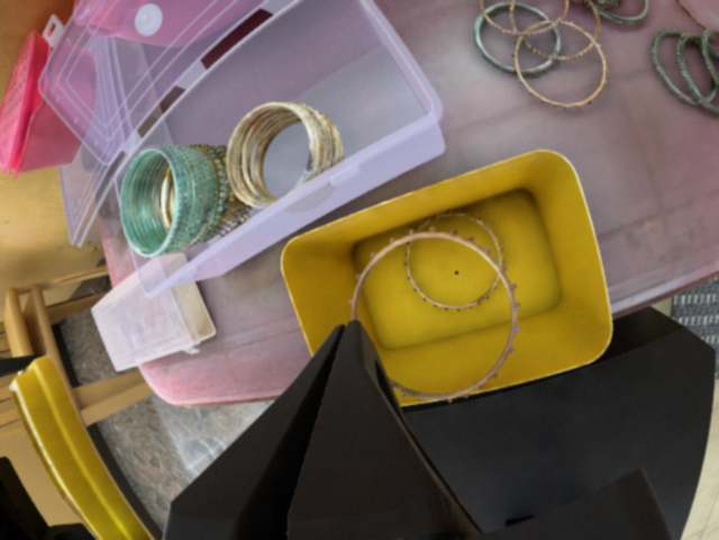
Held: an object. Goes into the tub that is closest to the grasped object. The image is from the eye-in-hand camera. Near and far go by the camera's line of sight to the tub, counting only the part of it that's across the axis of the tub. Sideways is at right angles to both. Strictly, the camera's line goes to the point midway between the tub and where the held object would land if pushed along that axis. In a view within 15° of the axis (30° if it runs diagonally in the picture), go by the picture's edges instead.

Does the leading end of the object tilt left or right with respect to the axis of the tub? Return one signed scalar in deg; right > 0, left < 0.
5
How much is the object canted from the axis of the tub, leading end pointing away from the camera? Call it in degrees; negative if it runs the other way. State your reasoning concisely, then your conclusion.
If it were straight, the object would be seen about 19° from end-on
It's seen about 14° from end-on
Its rear end leans 19 - 14 = 5° closer to the camera, so its leading end points farther from the camera
So: 5
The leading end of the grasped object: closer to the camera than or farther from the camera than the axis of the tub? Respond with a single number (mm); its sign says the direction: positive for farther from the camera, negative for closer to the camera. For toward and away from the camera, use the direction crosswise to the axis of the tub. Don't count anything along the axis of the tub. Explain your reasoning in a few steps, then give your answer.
Leading end at [431, 318], tub at [440, 299]
Gap along the axis ≈ 18.8 mm
Pushed straight in, it lands at [439, 303]
Its miss has a component of 4.4 px farther from the camera
Scale that way ≈ 2.57 px/mm
Offset = 4.4 / 2.57 = 1.7 mm
So: 1.7
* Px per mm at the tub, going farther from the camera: 2.6
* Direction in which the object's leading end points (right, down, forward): [0.40, -0.01, 0.92]
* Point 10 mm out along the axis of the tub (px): [436, 306]
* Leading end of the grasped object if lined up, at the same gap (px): [432, 312]
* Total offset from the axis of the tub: 1.8 mm
